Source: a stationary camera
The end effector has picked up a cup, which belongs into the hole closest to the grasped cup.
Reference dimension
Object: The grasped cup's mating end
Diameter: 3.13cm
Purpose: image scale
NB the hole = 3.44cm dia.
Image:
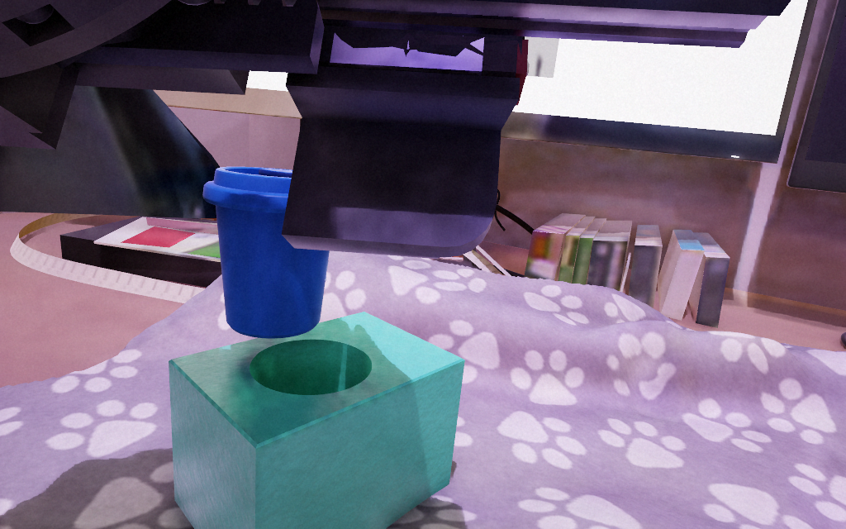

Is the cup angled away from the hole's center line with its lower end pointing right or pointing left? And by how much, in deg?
0°
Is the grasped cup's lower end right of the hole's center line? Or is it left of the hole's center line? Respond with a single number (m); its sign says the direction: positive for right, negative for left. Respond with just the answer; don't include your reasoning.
-0.0112
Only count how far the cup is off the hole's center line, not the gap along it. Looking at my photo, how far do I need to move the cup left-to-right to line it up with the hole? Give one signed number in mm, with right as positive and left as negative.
+11.2 mm
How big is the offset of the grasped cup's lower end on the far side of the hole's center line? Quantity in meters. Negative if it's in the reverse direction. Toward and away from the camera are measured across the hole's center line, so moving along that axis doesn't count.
+0.0123
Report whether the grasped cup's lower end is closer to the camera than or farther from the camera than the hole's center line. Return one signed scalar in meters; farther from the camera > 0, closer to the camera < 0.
+0.0123
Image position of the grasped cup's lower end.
[274, 322]
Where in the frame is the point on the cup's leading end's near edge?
[272, 340]
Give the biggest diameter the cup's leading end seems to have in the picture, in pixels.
94 px
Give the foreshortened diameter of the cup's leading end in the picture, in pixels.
33 px
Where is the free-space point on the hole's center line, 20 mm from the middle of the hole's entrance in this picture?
[315, 298]
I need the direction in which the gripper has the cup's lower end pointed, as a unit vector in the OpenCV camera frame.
[-0.10, 0.97, 0.24]
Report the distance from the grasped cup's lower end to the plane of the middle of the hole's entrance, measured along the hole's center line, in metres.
0.0079 m
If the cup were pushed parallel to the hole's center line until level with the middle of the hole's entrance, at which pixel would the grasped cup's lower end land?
[274, 346]
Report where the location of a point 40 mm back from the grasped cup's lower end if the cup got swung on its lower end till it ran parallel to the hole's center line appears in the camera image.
[276, 189]
